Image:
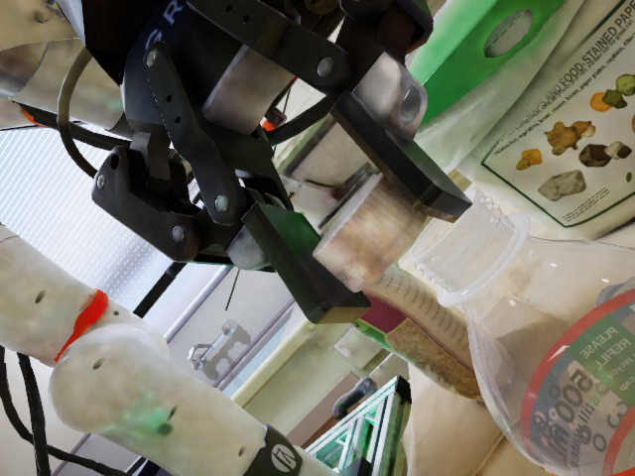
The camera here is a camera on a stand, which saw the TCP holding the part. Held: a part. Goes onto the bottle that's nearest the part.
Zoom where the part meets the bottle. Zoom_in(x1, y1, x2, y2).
zoom_in(280, 140, 510, 370)
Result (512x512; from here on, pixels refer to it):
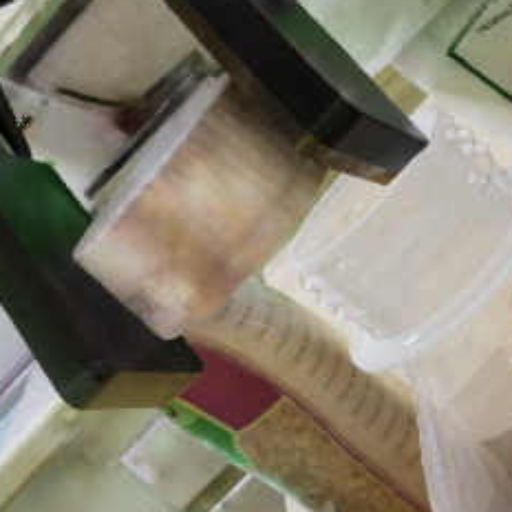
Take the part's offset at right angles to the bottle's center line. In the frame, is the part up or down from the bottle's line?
It's down from the line in the frame.
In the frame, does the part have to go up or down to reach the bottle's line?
It has to go up in the frame.
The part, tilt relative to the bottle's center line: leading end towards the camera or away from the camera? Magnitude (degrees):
0°
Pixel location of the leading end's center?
(247, 240)
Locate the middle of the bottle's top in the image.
(358, 187)
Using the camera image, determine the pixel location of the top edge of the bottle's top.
(431, 105)
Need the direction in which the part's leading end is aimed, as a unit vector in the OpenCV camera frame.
[0.76, 0.64, 0.07]
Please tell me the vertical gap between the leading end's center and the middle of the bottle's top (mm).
6
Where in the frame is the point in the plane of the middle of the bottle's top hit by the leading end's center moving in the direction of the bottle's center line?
(287, 274)
